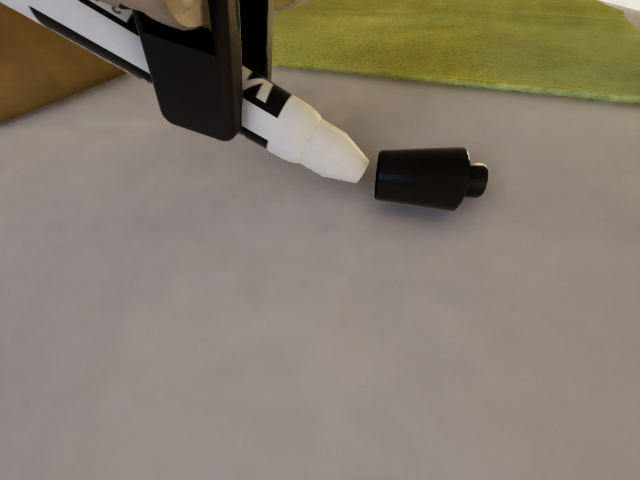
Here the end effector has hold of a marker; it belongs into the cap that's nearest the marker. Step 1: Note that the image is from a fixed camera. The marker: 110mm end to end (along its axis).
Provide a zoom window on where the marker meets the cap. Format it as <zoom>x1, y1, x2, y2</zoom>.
<zoom>190, 30, 400, 240</zoom>
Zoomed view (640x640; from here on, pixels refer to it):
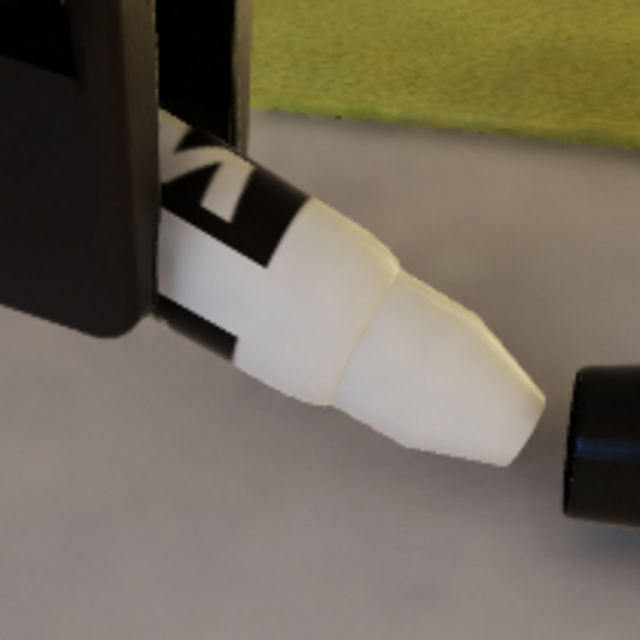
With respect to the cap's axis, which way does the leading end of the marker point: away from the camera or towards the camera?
away
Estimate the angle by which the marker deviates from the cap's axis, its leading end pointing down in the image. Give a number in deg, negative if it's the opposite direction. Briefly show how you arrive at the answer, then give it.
Leading end at (524, 431)
30 mm back along its center line: (261, 277)
If it were straight, that would be at (241, 416)
The difference has a component of 135.4 px up in the image
At about 10.31 px/mm, that's 135.4 / 10.31 = 13.1 mm
Its tail end leans asin(13.1 / 30) = 26° that way, so its leading end points down in the image
So: 26
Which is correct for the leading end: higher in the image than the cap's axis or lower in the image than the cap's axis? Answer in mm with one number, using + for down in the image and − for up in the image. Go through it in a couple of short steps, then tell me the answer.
Leading end at (524, 431), cap at (573, 443)
Gap along the axis ≈ 5.1 mm
Pushed straight in, it lands at (574, 434)
Its miss has a component of 9.2 px up in the image
Scale that way ≈ 10.1 px/mm
Offset = 9.2 / 10.1 = 0.9 mm
So: -0.9
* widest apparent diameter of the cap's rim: 147 px
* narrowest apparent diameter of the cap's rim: 10 px
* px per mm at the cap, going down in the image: 10.1
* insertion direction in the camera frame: [0.99, 0.09, -0.12]
